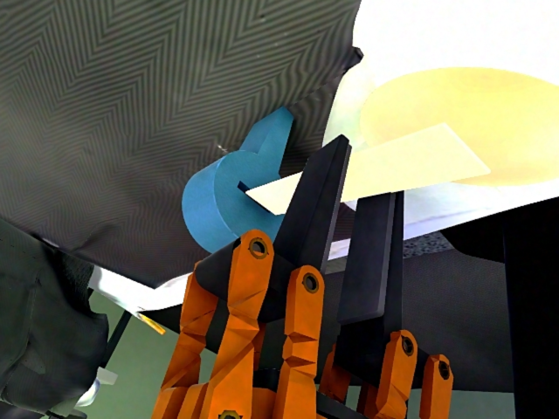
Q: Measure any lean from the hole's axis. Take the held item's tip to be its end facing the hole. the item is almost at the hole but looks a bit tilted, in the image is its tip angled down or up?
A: its tip is angled up.
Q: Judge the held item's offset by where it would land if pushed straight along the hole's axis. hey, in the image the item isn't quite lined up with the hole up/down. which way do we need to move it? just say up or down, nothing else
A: up
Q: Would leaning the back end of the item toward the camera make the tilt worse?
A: Yes
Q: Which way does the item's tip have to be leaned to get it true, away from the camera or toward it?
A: Toward
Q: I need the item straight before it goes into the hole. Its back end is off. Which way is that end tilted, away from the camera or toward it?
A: Toward the camera.
